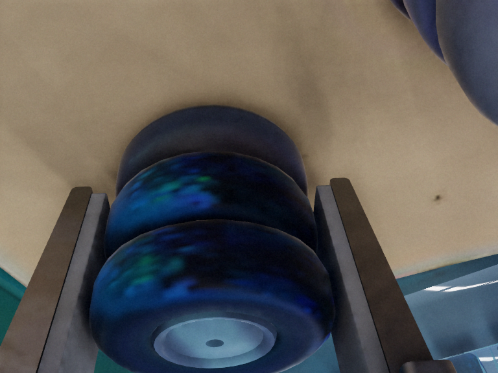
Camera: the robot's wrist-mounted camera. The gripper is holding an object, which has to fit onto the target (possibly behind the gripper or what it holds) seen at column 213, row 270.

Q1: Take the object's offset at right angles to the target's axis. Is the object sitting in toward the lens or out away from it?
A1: in

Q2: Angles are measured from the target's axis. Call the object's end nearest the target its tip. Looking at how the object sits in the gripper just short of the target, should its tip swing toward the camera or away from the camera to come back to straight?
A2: Its tip should swing 4° away from the camera.

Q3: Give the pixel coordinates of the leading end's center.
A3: [214, 277]

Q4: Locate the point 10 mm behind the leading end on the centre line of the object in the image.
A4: [214, 325]

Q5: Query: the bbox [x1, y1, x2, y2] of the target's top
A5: [112, 204, 309, 321]

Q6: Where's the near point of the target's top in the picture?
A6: [211, 203]

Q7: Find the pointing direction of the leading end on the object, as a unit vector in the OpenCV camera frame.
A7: [-0.06, -0.75, 0.66]

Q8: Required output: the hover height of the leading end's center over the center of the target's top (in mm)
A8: 3

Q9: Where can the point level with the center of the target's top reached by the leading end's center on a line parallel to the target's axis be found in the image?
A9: [214, 266]

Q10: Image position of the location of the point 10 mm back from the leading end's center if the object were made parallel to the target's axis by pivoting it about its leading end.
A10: [215, 323]

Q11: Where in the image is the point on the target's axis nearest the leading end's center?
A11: [213, 281]
